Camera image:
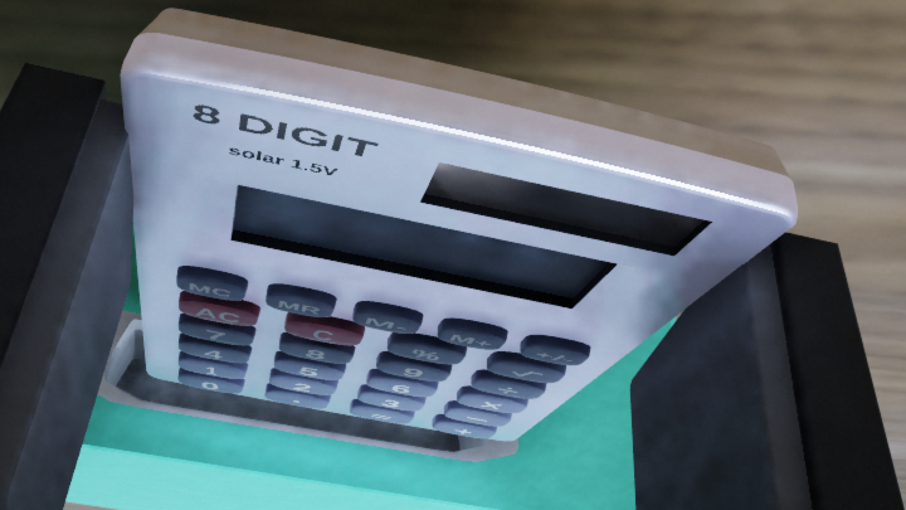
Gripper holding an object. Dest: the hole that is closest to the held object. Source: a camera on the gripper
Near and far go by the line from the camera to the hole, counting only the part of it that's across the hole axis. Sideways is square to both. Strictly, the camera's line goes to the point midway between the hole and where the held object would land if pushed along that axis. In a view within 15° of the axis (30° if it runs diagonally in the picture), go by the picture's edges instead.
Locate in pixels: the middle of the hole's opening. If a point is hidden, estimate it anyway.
(306, 388)
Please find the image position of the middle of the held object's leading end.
(336, 393)
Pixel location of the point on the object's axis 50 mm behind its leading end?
(398, 274)
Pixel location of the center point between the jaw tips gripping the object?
(417, 260)
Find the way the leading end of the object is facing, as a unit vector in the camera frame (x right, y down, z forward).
[-0.22, 0.37, 0.90]
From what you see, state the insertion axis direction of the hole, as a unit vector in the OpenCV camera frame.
[-0.24, 0.41, 0.88]
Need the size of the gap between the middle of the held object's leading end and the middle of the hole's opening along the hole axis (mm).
4.4 mm
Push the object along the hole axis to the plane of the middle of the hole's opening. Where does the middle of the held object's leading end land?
(331, 402)
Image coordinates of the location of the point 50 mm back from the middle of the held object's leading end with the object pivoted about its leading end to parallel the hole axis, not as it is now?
(410, 254)
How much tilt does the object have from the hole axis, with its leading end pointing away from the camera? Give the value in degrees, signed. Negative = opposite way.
+3
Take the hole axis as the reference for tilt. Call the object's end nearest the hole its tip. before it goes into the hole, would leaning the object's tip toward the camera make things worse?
no
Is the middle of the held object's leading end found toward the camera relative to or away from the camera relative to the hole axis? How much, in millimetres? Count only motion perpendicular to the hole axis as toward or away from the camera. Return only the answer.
Toward, 0.2 mm
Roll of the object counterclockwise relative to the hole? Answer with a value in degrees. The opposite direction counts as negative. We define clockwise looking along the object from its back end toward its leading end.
-1
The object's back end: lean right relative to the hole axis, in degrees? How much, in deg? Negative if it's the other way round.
0
